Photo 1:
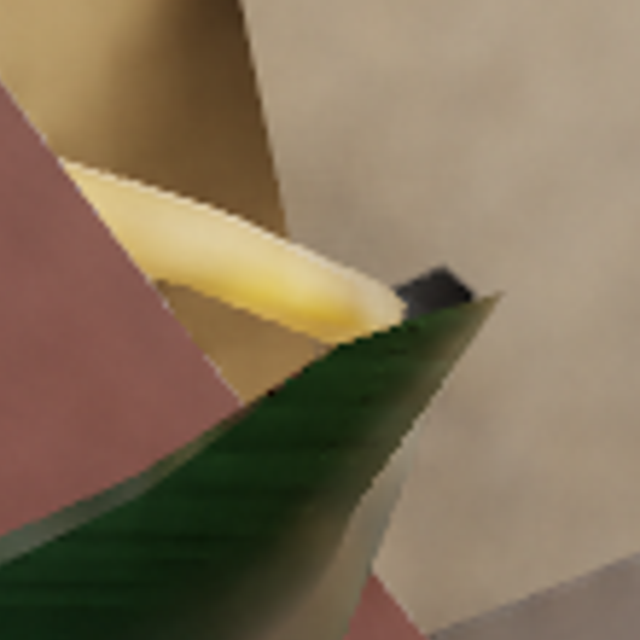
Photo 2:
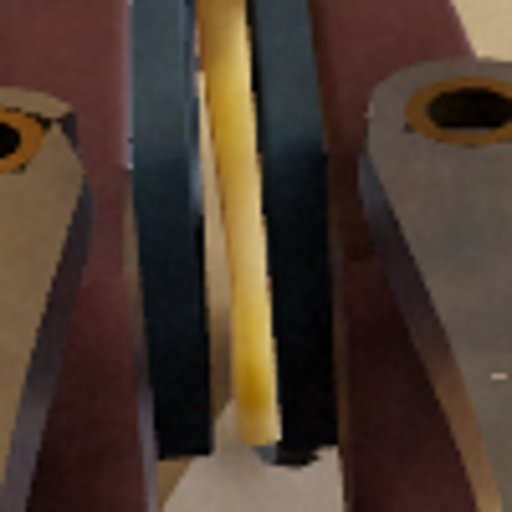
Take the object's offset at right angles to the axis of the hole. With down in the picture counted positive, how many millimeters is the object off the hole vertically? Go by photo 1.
1.6 mm
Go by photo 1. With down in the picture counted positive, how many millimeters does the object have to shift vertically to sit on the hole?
-1.6 mm
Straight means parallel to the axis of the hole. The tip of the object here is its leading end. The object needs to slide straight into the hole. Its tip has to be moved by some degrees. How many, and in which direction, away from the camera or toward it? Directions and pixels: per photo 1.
4 degrees, away from the camera.
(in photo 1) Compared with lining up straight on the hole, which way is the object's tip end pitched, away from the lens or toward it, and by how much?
Toward the lens, 4°
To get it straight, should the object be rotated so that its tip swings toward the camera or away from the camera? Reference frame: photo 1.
Away from the camera
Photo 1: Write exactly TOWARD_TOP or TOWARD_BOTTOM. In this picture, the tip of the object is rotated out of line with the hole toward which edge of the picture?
TOWARD_TOP
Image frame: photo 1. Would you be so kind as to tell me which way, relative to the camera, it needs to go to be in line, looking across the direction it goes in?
Toward the camera
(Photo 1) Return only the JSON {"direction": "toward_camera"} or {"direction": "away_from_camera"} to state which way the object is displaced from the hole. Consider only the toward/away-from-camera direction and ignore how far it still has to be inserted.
{"direction": "away_from_camera"}
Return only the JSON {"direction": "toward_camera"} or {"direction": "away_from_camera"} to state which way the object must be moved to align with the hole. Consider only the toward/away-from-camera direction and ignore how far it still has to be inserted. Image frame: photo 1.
{"direction": "toward_camera"}
